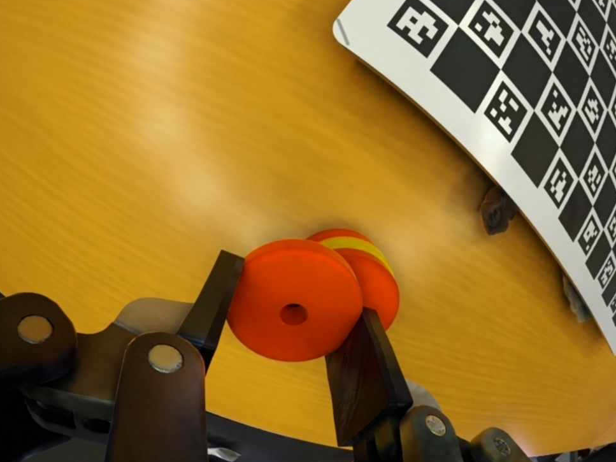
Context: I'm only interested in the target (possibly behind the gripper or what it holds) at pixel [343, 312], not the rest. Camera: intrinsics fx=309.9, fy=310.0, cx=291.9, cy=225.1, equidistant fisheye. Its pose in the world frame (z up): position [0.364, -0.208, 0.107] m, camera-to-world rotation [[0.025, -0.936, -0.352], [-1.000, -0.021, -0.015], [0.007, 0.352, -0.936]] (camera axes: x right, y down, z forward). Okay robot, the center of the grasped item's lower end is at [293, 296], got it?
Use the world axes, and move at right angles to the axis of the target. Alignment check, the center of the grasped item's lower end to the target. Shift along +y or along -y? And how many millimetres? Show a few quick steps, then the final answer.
Move right ≈ 14.6 mm, along [0.18, -0.98, 0.00]
Move to the far side ≈ 10.5 mm, along [-0.98, -0.18, 0.00]
y: 14.6 × -0.98 + 10.5 × -0.18 = -16.2 mm
So: 16.2 mm -y
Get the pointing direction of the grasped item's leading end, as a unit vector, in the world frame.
[-0.01, 0.00, -1.00]
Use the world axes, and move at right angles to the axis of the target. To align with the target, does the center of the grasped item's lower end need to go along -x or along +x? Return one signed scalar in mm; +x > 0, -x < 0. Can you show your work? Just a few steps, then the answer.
Move right ≈ 14.6 mm, along [0.18, -0.98, 0.00]
Move to the far side ≈ 10.5 mm, along [-0.98, -0.18, 0.00]
x: 14.6 × 0.18 + 10.5 × -0.98 = -7.7 mm
So: -7.7
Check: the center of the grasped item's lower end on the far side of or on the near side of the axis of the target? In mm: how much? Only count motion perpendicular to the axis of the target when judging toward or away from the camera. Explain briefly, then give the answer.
Leading end at [293, 296], target at [343, 312]
Gap along the axis ≈ 2.7 mm
Pushed straight on, it lands at [293, 291]
Its miss has a component of 27.7 px to the near side
Scale that way ≈ 2.63 px/mm
Offset = 27.7 / 2.63 = 10.5 mm
So: 10.5 mm to the near side
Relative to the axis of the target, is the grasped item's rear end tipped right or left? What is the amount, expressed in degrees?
0 degrees
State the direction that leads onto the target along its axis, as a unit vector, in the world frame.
[0.00, 0.00, -1.00]
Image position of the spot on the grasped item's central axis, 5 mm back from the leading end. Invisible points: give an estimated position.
[293, 306]
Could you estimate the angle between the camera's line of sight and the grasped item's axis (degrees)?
33
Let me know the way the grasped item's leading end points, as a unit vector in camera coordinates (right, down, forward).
[-0.01, -0.34, 0.94]
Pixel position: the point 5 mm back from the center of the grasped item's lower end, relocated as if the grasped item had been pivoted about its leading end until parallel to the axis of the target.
[293, 306]
